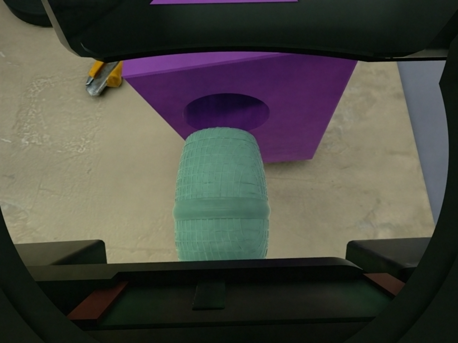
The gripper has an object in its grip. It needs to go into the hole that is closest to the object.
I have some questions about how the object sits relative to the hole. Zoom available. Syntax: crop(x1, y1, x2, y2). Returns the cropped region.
crop(130, 40, 380, 290)
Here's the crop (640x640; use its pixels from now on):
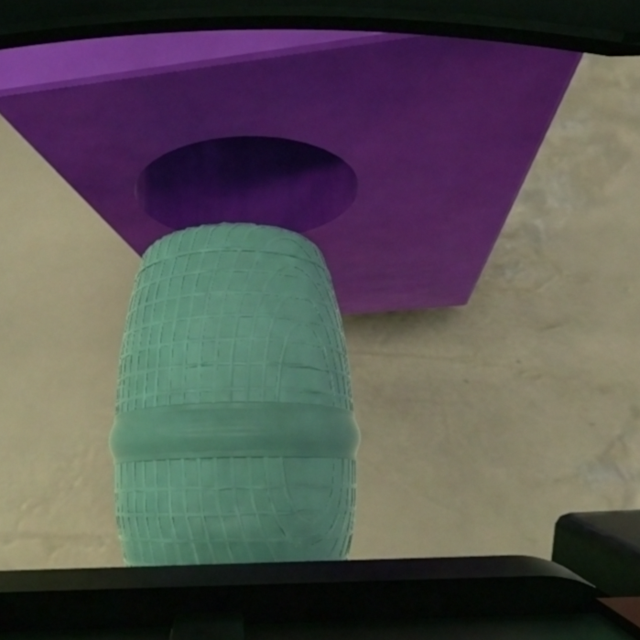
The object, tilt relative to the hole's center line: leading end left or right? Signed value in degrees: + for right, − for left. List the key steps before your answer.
Leading end at [233, 250]
50 mm back along its center line: [235, 508]
If it were straight, that would be at [237, 508]
The difference has a component of 1.7 px left
At about 5.51 px/mm, that's 1.7 / 5.51 = 0.3 mm
Its back end leans asin(0.3 / 50) = 0° that way
So: 0
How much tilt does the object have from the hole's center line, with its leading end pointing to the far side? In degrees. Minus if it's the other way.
-1
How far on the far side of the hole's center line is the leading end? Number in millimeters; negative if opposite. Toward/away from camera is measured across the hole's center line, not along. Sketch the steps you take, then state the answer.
Leading end at [233, 250], hole at [246, 196]
Gap along the axis ≈ 14.9 mm
Pushed straight in, it lands at [231, 183]
Its miss has a component of 14.0 px to the near side
Scale that way ≈ 2.22 px/mm
Offset = 14.0 / 2.22 = 6.3 mm
So: -6.3
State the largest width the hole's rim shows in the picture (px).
224
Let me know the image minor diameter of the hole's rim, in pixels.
104
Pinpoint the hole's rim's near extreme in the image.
[247, 135]
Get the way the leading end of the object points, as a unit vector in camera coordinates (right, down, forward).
[-0.02, -0.97, 0.24]
